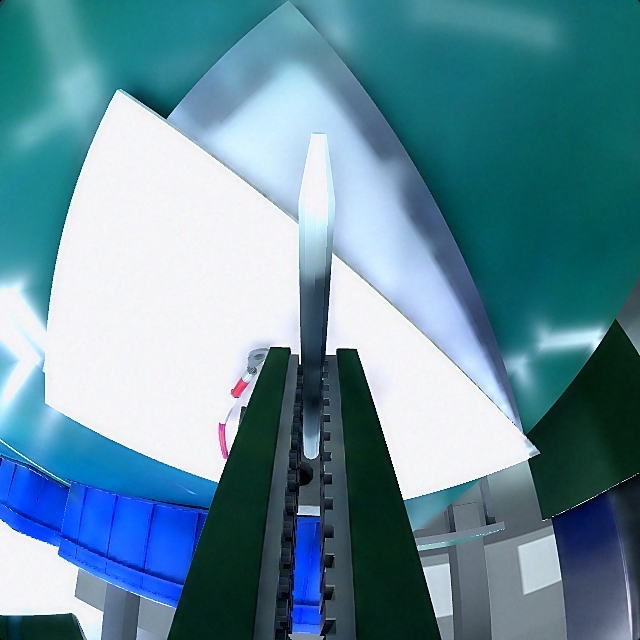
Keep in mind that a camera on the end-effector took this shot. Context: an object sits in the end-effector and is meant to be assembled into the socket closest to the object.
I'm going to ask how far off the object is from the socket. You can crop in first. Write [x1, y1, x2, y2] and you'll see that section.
[250, 400, 350, 500]
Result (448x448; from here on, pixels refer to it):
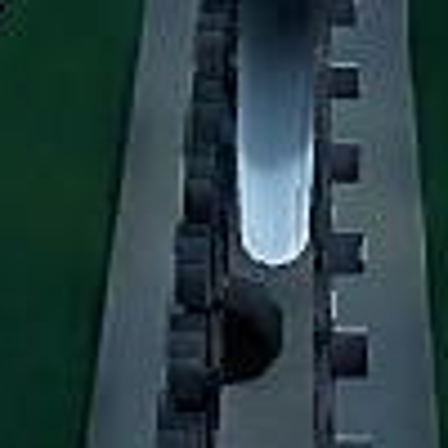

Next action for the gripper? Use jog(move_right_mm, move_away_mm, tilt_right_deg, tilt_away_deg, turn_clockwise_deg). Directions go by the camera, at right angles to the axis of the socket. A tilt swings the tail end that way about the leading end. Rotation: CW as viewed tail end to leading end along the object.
jog(-1.6, -4.2, 7, 1, 0)
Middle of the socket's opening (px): (221, 327)
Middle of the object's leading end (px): (274, 239)
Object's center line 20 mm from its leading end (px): (276, 136)
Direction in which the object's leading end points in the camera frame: [-0.03, 0.72, 0.69]
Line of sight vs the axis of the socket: 18°
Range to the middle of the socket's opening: 13.0 cm
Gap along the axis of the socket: 15 mm
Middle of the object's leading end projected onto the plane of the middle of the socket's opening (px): (253, 293)
